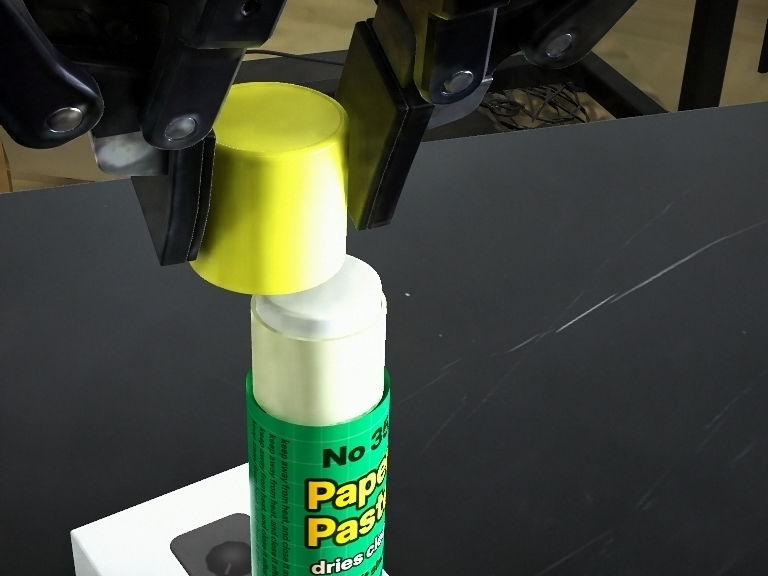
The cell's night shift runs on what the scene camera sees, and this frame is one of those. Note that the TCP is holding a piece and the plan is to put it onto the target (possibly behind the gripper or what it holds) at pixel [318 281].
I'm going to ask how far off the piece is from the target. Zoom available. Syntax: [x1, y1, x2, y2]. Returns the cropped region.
[160, 0, 580, 420]
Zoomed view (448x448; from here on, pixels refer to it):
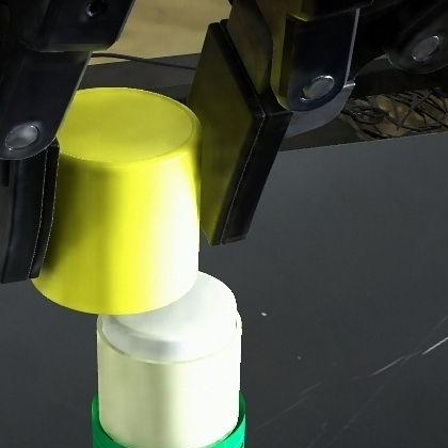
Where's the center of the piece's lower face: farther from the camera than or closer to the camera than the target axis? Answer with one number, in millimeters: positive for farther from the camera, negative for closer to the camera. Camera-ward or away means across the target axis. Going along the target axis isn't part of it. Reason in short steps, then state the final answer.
Bottom at (113, 268), target at (169, 300)
Gap along the axis ≈ 8.1 mm
Pushed straight on, it lands at (114, 305)
Its miss has a component of 5.2 px closer to the camera
Scale that way ≈ 2.94 px/mm
Offset = 5.2 / 2.94 = 1.8 mm
So: -1.8
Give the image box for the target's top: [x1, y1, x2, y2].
[101, 265, 236, 337]
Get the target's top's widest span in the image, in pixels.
134 px
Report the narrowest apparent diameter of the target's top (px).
72 px
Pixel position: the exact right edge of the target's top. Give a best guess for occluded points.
(236, 299)
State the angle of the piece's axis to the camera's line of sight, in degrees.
57°
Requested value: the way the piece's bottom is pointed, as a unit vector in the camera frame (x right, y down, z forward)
[-0.05, 0.83, 0.56]
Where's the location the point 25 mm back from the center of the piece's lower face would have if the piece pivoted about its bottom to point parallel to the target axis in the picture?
(111, 143)
